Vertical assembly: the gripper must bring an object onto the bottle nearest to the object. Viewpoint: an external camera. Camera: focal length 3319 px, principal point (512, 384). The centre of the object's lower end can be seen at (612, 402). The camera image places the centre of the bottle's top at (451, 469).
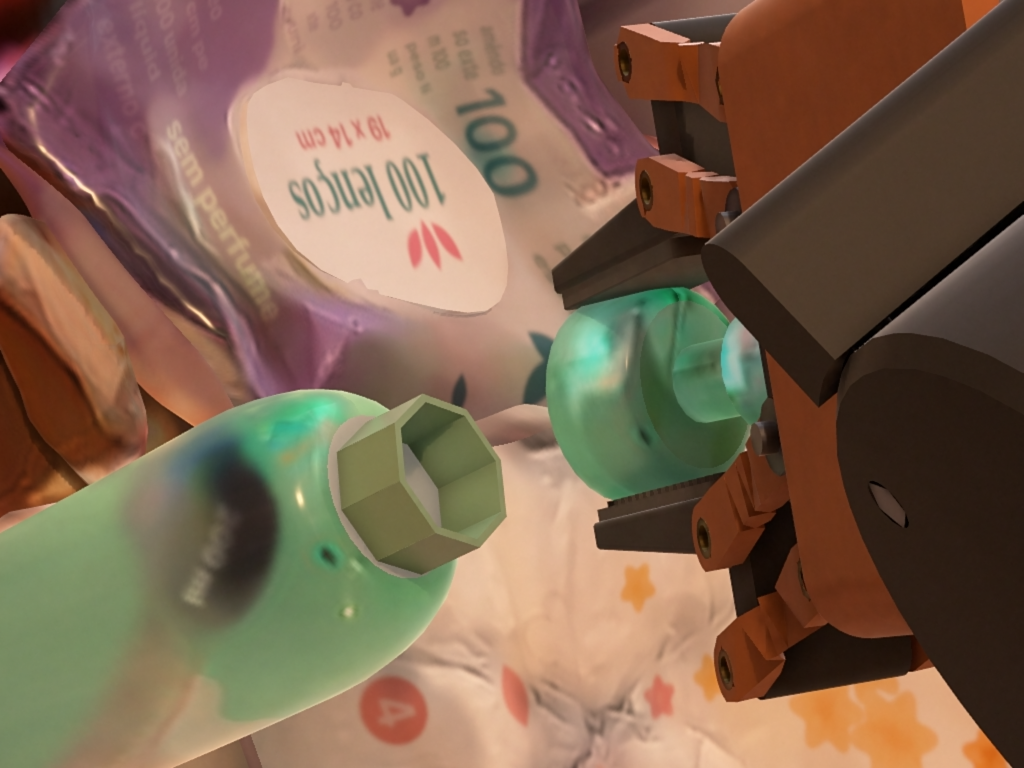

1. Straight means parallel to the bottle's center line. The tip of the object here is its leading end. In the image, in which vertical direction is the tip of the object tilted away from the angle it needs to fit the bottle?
Up

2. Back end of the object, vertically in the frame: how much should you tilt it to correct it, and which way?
11°, up

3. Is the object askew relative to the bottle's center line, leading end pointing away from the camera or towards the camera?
away

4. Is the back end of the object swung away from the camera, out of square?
No

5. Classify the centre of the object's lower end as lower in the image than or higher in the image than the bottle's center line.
lower

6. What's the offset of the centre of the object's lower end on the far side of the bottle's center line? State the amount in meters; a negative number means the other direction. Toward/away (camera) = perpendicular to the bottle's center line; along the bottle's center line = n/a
+0.0015
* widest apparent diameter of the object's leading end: 203 px
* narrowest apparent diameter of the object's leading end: 130 px
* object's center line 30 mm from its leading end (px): (753, 372)
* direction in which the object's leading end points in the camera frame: [-0.73, 0.16, 0.67]
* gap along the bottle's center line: 0.0353 m
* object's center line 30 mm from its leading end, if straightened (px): (750, 334)
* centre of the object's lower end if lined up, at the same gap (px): (603, 395)
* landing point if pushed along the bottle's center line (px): (460, 476)
